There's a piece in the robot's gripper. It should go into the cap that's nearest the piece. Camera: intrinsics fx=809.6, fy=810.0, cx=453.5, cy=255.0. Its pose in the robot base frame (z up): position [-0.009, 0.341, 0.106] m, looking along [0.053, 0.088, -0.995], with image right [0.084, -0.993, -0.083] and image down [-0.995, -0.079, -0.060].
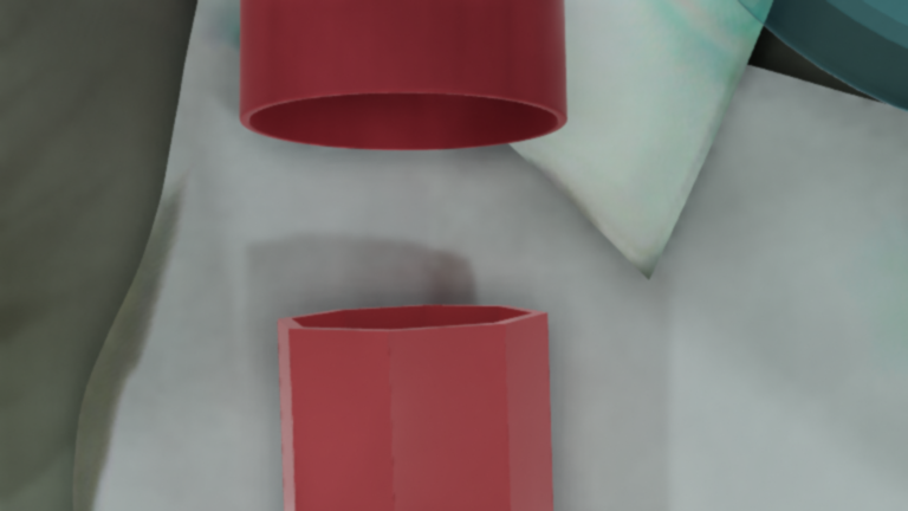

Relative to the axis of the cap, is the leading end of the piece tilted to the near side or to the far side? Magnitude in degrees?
near side, 2°
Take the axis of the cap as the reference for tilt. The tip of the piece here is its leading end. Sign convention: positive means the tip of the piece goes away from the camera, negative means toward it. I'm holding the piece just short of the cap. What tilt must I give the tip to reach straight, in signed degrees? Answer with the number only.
2
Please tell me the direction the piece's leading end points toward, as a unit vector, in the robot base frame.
[0.99, 0.11, 0.08]
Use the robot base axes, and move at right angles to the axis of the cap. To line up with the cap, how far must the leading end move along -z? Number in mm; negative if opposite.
0
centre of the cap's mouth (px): [405, 126]
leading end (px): [410, 315]
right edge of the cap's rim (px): [556, 126]
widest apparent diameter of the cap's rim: 308 px
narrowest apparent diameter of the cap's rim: 55 px
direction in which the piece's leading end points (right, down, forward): [-0.03, -1.00, -0.02]
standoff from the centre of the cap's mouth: 20 mm
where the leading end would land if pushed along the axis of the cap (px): [408, 126]
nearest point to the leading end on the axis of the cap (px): [407, 315]
